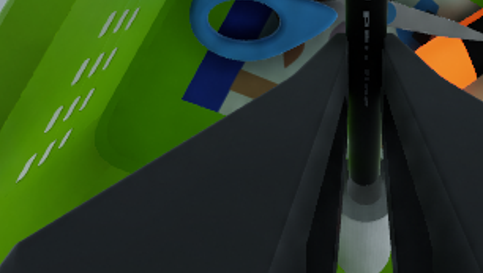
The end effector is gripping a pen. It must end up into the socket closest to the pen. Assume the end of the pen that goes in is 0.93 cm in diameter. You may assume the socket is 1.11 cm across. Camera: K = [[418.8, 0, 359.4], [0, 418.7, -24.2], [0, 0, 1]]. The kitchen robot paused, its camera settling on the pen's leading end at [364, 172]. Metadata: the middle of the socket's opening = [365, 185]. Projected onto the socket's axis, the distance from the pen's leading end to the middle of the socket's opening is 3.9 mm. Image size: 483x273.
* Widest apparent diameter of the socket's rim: 38 px
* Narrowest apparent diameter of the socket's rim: 37 px
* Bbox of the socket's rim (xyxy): [346, 167, 383, 205]
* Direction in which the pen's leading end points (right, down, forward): [0.00, 0.84, 0.54]
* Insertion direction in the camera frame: [-0.02, 0.80, 0.60]
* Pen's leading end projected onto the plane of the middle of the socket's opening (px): [364, 179]
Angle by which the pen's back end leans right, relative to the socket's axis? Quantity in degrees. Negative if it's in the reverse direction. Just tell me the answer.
-1.2
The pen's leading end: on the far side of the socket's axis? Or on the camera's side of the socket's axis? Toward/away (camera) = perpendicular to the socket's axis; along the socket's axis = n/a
Far side
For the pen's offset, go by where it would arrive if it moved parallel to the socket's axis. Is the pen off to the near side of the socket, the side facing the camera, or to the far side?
far
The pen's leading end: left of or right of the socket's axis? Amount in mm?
0.5 mm left
